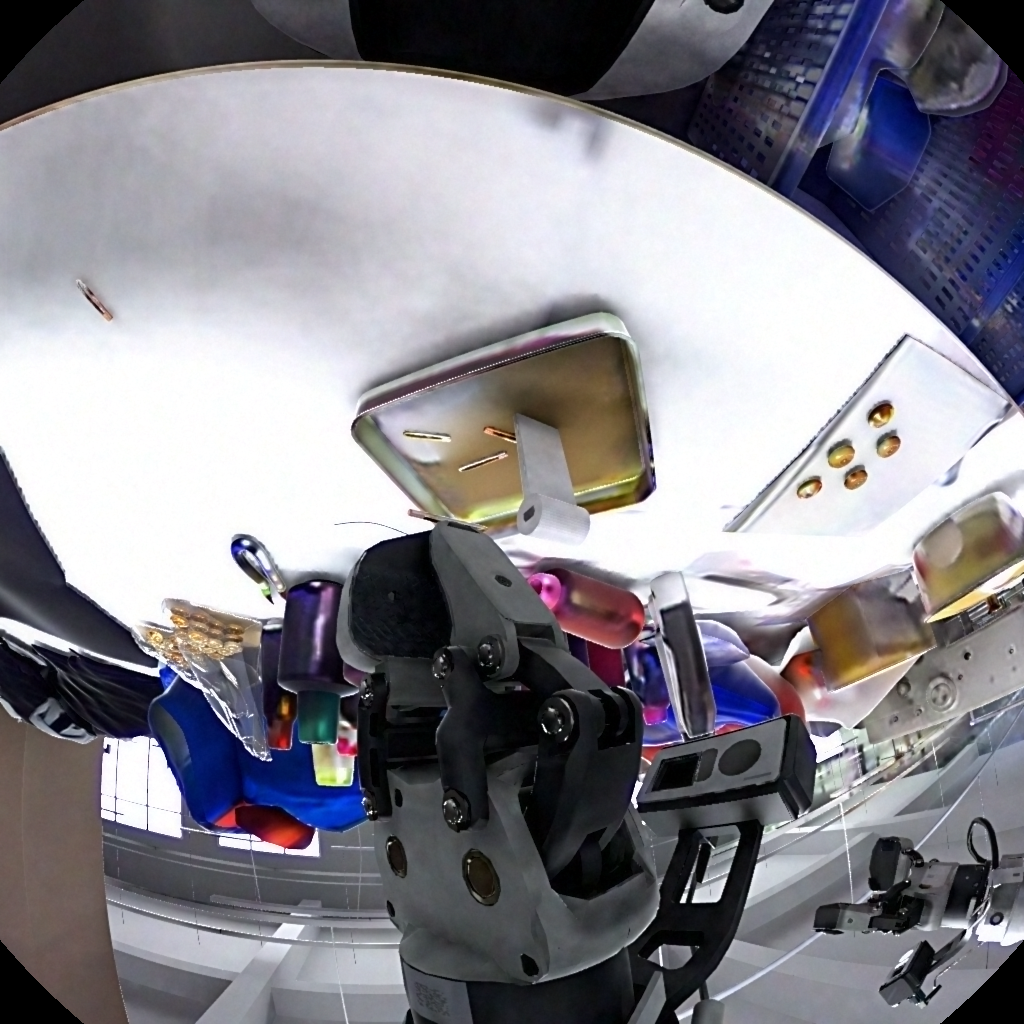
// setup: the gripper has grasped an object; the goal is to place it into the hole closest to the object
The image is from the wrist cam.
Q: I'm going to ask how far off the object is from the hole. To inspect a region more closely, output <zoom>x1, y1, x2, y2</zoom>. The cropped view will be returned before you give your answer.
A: <zoom>370, 420, 560, 610</zoom>
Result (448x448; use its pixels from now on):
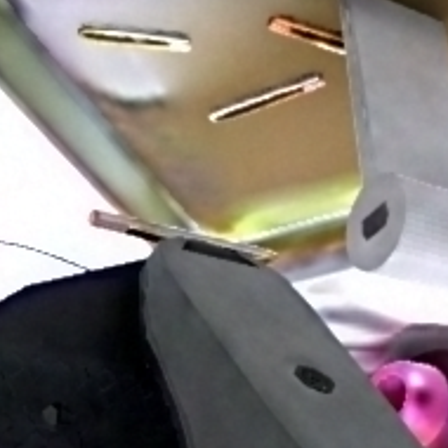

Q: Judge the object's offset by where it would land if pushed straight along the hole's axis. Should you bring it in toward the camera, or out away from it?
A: Out away from it

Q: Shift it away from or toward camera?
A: Away

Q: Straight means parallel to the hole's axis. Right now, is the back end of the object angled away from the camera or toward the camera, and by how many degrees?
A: Toward the camera, 6.6 degrees

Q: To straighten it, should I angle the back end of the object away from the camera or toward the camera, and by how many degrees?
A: Away from the camera, 6.6 degrees

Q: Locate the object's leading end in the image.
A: (274, 260)

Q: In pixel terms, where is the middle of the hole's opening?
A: (375, 221)

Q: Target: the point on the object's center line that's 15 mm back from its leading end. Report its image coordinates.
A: (183, 239)

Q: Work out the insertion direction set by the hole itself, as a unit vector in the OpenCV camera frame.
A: [0.83, 0.23, 0.51]

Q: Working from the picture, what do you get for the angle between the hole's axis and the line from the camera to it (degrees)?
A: 57.2°

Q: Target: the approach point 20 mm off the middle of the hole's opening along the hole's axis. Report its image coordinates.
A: (262, 190)

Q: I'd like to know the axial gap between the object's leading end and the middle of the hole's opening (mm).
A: 18.5 mm

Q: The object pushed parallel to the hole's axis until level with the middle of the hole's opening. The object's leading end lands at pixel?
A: (381, 286)
